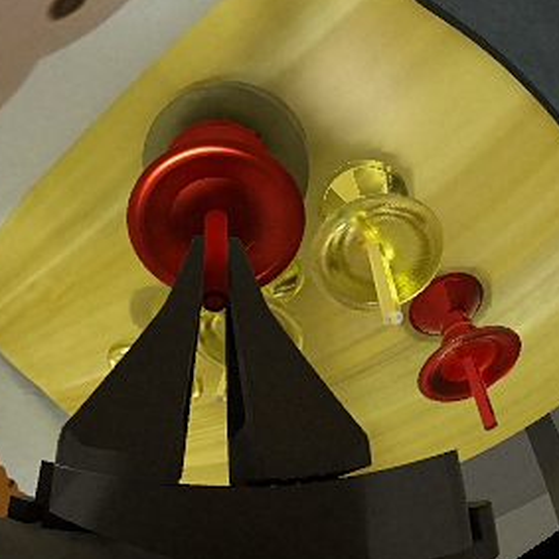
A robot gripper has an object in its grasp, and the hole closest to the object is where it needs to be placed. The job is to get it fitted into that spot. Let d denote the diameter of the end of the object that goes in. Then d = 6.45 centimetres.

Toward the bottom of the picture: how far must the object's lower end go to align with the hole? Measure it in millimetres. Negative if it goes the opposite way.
4
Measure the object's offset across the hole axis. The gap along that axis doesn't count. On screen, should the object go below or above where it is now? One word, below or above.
below
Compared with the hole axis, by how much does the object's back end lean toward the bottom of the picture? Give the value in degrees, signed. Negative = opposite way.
-1.4
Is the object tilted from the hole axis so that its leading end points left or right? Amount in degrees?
14.2° left
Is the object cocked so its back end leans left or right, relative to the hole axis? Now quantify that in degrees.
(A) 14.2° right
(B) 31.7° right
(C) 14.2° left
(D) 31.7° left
A
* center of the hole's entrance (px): (221, 172)
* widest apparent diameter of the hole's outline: 106 px
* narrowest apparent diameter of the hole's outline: 97 px
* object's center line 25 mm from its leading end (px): (216, 186)
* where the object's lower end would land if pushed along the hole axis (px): (222, 166)
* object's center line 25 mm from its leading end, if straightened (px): (205, 187)
